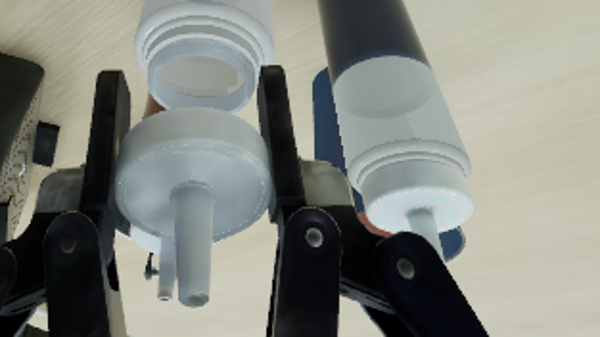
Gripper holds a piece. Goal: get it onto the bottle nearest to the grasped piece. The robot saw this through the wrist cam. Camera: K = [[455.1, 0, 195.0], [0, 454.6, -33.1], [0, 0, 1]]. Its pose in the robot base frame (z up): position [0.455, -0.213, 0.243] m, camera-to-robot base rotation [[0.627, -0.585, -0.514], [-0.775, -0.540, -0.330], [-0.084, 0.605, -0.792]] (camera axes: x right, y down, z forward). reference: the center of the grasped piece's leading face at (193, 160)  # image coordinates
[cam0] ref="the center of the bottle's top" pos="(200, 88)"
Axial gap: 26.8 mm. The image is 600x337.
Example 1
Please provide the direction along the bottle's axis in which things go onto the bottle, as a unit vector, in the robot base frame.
[0.00, 0.00, -1.00]
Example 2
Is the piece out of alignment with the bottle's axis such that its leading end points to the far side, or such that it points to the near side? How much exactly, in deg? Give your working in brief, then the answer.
If it were straight, the piece would be seen about 61° from end-on
It's seen about 51° from end-on
Its rear end leans 61 - 51 = 10° to the near side, so its leading end points to the far side
Answer: far side, 10 deg
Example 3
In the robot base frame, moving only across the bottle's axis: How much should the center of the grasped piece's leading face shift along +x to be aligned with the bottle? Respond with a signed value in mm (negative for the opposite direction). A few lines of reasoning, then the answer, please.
Move right ≈ 0.0 mm, along [0.59, -0.81, 0.00]
Move to the far side ≈ 4.1 mm, along [-0.81, -0.59, 0.00]
x: 0.0 × 0.59 + 4.1 × -0.81 = -3.3 mm
Answer: -3.3
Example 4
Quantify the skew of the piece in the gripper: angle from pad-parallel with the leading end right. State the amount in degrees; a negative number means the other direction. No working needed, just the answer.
0
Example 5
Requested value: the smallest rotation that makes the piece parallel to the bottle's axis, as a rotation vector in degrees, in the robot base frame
[2, -11, 0]
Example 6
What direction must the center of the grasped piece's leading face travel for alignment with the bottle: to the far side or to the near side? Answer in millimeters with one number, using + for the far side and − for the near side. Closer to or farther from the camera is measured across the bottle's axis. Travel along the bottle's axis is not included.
4.1
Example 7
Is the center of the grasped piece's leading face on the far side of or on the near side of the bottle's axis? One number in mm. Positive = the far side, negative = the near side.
-4.1
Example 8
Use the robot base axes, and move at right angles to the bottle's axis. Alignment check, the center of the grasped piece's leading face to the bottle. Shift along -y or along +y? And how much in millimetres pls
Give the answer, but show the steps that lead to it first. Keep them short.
Move right ≈ 0.0 mm, along [0.59, -0.81, 0.00]
Move to the far side ≈ 4.1 mm, along [-0.81, -0.59, 0.00]
y: 0.0 × -0.81 + 4.1 × -0.59 = -2.4 mm
Answer: -y, 2.4 mm
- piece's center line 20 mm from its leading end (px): (193, 234)
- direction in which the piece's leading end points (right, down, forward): [-0.01, -0.47, 0.88]
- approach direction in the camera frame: [0.08, -0.61, 0.79]
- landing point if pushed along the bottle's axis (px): (200, 80)
